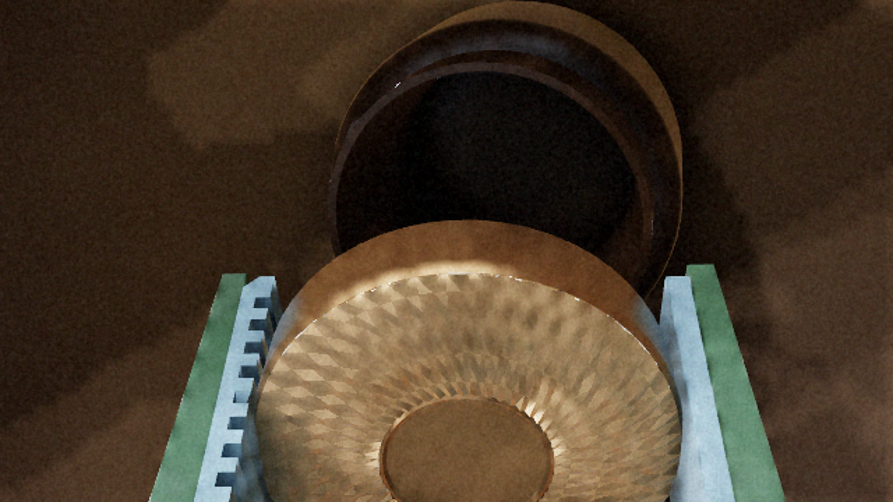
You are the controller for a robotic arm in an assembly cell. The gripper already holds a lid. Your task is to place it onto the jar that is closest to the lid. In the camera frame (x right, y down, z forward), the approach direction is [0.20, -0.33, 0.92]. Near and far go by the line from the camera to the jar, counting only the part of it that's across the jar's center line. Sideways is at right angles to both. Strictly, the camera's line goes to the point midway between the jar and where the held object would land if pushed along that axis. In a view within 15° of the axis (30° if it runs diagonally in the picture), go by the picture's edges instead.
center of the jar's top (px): (485, 226)
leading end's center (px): (467, 394)
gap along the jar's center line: 13 mm
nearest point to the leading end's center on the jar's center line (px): (467, 258)

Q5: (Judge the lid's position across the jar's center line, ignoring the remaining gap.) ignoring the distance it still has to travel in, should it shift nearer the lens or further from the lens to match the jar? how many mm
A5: nearer the lens, 18 mm

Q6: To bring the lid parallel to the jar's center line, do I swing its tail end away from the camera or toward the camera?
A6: toward

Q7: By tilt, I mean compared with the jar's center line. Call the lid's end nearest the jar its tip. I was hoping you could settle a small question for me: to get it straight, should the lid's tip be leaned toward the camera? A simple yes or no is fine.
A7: No

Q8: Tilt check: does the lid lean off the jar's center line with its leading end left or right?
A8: left
